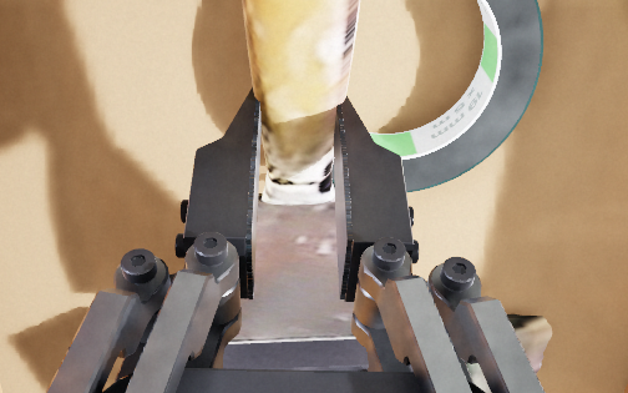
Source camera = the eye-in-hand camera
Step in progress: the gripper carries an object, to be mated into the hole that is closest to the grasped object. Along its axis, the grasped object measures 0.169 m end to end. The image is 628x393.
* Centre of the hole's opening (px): (303, 372)
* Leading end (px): (295, 341)
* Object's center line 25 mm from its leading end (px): (295, 301)
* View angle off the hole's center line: 32°
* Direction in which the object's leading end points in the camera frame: [-0.02, 0.66, 0.75]
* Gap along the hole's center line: 18 mm
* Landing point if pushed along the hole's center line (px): (295, 366)
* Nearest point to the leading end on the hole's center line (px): (304, 346)
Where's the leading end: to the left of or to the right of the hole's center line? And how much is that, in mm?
3 mm left
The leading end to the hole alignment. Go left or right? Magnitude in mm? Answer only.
3 mm right
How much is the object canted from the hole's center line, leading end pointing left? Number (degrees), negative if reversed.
-1
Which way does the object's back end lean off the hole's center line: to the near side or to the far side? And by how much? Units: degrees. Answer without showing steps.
1° to the near side
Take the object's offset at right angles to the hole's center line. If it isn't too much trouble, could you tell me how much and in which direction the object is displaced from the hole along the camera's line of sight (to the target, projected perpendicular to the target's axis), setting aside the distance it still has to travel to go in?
2 mm away from the camera
